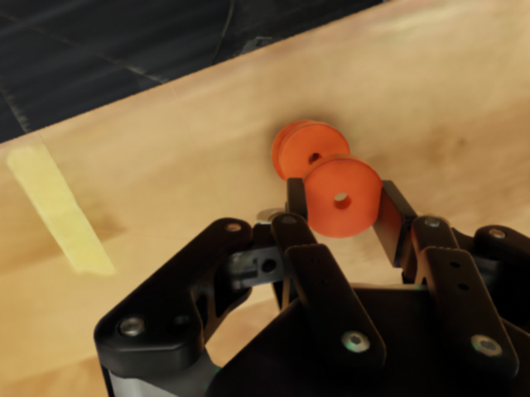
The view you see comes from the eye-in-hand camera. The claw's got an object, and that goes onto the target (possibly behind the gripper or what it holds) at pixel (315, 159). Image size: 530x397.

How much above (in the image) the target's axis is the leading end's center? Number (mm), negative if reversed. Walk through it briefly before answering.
Leading end at (338, 192), target at (315, 159)
Gap along the axis ≈ 30.3 mm
Pushed straight on, it lands at (324, 173)
Its miss has a component of 13.7 px down in the image
Scale that way ≈ 1.84 px/mm
Offset = 13.7 / 1.84 = 7.4 mm
Final answer: -7.4

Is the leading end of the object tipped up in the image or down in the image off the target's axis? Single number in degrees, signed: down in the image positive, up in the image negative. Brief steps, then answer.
Leading end at (338, 192)
10 mm back along its center line: (341, 200)
If it were straight, that would be at (343, 200)
The difference has a component of 0.5 px down in the image
At about 2.19 px/mm, that's 0.5 / 2.19 = 0.2 mm
Its rear end leans asin(0.2 / 10) = 1° that way, so its leading end points up in the image
Final answer: -1

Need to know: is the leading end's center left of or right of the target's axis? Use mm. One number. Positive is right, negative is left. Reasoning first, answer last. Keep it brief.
Leading end at (338, 192), target at (315, 159)
Gap along the axis ≈ 30.3 mm
Pushed straight on, it lands at (324, 173)
Its miss has a component of 9.4 px right
Scale that way ≈ 1.89 px/mm
Offset = 9.4 / 1.89 = 5.0 mm
Final answer: 5.0
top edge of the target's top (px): (317, 123)
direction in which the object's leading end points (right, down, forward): [0.03, -0.37, 0.93]
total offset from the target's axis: 8.9 mm
